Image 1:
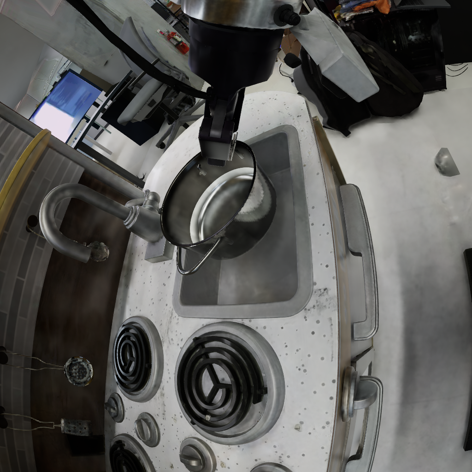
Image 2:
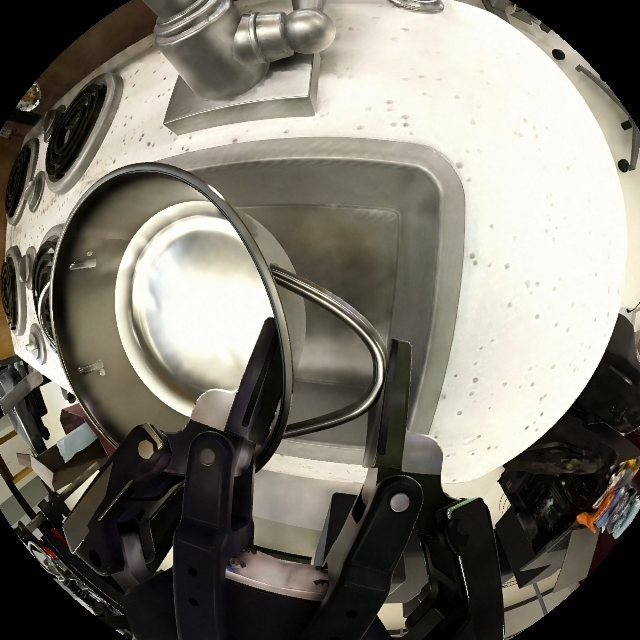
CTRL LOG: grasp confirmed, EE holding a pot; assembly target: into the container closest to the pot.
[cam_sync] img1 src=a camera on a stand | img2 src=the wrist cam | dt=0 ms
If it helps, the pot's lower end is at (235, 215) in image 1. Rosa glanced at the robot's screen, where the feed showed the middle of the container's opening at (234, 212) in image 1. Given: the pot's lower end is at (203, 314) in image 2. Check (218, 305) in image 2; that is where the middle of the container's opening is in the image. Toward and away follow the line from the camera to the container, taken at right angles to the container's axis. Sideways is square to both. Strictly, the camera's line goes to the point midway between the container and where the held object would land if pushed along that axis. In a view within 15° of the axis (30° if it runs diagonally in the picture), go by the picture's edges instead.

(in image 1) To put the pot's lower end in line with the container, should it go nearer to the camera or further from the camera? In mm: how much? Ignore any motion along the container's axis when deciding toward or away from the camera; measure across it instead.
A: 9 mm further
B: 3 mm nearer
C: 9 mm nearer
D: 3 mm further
A
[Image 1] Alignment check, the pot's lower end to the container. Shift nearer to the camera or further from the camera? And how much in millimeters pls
Further, 9 mm
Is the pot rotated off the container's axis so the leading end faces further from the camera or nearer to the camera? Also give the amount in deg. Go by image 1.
Further, 1 deg
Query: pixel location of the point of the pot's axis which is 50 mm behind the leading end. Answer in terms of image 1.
(208, 194)
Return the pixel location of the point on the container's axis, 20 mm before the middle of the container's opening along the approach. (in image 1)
(224, 205)
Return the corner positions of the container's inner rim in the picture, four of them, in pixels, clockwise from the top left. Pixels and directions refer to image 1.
(200, 167), (286, 128), (297, 300), (177, 305)
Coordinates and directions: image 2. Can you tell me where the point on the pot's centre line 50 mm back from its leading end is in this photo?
(139, 342)
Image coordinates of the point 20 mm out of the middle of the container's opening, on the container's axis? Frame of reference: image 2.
(198, 311)
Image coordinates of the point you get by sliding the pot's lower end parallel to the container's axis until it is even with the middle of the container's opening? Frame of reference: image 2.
(206, 313)
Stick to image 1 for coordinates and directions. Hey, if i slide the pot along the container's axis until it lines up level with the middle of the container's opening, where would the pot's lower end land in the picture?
(237, 216)
